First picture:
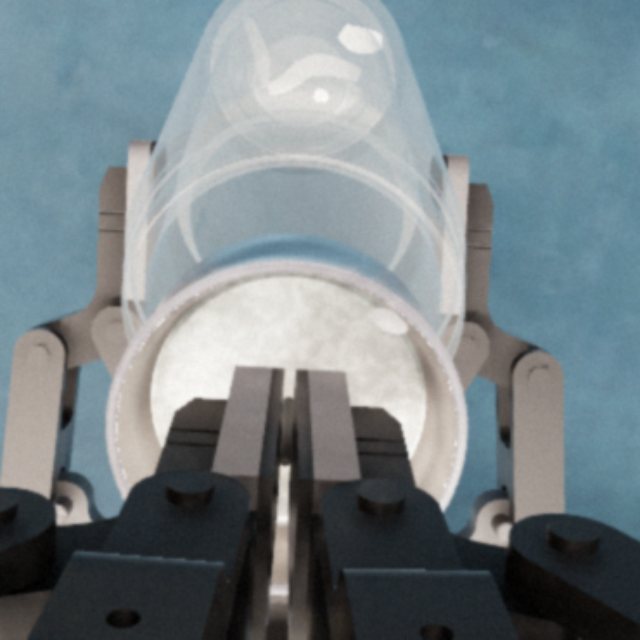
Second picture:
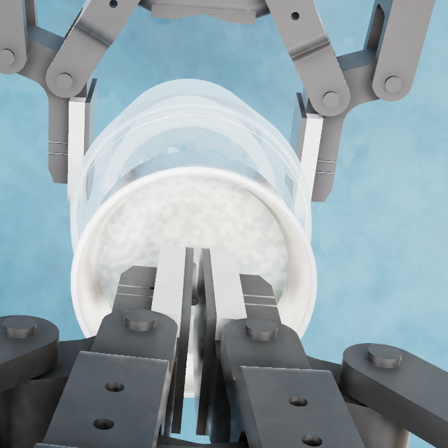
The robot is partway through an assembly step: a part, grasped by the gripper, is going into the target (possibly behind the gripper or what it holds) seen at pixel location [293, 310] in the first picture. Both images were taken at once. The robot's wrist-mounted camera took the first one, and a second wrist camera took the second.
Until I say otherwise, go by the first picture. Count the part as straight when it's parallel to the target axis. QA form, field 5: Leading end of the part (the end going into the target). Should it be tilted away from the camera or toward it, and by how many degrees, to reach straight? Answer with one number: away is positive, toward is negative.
-8°

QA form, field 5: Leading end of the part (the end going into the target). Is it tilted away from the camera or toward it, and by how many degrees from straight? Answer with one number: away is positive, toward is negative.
8°
